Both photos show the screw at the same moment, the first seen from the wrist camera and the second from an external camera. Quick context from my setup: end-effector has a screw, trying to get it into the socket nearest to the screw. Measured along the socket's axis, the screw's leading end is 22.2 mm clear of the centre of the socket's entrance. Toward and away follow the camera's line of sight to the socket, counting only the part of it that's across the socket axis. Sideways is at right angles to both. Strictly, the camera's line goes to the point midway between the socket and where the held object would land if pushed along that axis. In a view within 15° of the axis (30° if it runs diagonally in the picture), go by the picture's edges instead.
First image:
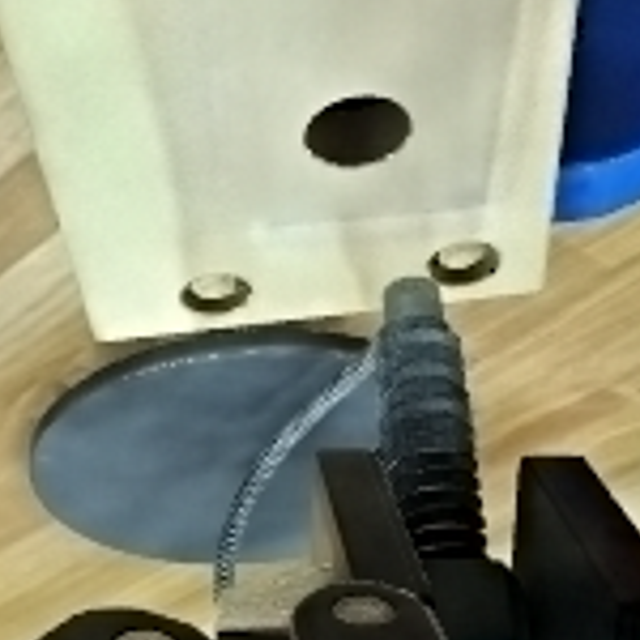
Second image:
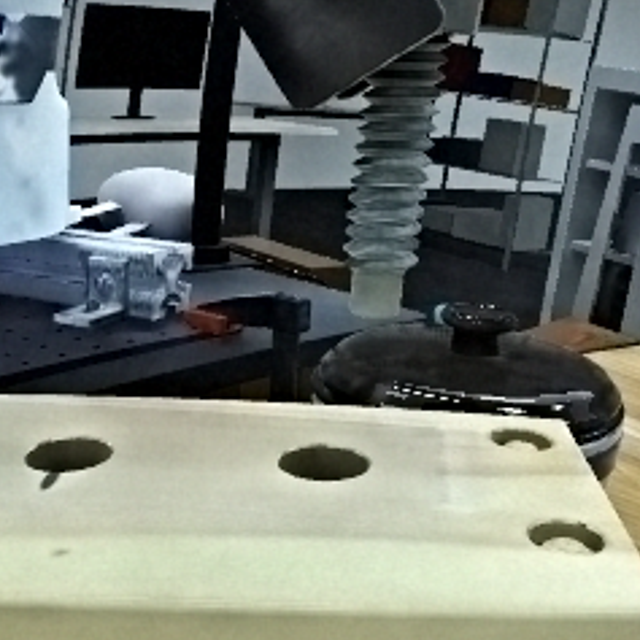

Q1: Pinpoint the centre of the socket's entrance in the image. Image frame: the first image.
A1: (358, 133)
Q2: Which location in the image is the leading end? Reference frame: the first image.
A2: (410, 291)
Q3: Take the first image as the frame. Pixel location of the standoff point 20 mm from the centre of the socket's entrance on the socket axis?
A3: (377, 253)
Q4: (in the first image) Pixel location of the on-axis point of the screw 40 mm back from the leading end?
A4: (442, 581)
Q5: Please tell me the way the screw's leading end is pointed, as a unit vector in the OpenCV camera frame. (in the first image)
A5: [0.01, -0.81, 0.58]
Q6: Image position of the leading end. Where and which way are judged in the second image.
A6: (374, 312)
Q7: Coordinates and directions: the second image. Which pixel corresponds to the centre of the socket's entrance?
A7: (323, 461)
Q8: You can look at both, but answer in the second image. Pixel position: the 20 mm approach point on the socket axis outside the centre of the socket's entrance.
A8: (333, 331)
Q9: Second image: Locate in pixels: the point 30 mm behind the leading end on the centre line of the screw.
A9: (399, 108)
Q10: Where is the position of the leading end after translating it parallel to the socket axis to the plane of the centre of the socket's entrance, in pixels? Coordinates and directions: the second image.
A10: (361, 454)
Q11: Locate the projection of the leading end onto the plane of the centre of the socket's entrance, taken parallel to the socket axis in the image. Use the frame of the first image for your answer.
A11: (387, 157)
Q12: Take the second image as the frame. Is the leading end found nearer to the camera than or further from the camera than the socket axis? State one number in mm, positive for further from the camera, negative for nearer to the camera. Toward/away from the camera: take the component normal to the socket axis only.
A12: +4
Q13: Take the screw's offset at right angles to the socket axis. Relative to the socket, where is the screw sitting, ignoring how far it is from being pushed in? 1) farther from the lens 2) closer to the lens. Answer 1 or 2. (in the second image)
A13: 1
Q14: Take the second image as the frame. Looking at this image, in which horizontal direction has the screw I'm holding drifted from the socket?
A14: To the right.
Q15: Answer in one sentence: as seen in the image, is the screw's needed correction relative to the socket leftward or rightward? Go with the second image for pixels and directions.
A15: Its needed correction is leftward.
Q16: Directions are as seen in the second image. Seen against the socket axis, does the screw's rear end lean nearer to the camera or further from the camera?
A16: Nearer
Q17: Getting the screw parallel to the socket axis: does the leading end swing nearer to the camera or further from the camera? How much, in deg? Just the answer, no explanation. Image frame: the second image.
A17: Nearer, 3 deg
